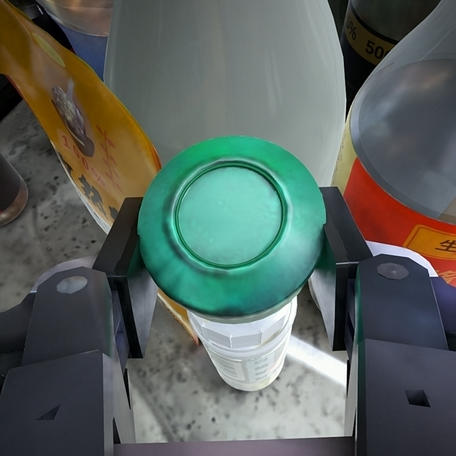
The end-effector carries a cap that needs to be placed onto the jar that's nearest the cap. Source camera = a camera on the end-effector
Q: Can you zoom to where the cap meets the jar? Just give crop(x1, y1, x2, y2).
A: crop(70, 140, 340, 410)
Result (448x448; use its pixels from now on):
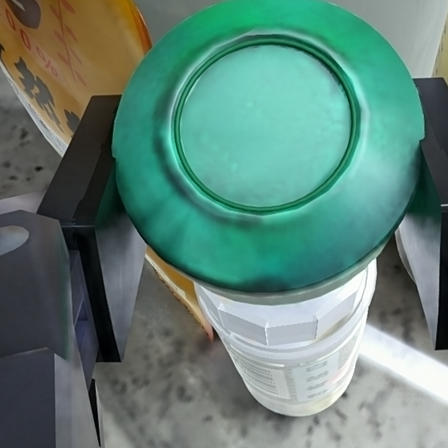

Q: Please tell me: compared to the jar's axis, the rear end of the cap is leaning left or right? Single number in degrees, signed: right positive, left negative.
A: +0.2

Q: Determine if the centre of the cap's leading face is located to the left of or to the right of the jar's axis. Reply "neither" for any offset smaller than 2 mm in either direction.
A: neither
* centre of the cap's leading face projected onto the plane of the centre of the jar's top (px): (280, 241)

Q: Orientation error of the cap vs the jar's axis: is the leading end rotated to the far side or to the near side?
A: far side

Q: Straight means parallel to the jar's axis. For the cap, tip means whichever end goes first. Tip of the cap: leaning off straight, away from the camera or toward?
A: Away
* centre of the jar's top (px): (278, 232)

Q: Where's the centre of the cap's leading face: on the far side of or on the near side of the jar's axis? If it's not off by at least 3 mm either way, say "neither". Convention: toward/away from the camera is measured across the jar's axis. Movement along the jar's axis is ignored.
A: neither

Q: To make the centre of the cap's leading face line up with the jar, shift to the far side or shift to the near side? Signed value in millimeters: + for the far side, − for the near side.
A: +1.8
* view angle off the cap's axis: 18.7°
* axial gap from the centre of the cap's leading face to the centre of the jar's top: 31.6 mm
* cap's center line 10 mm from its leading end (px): (273, 145)
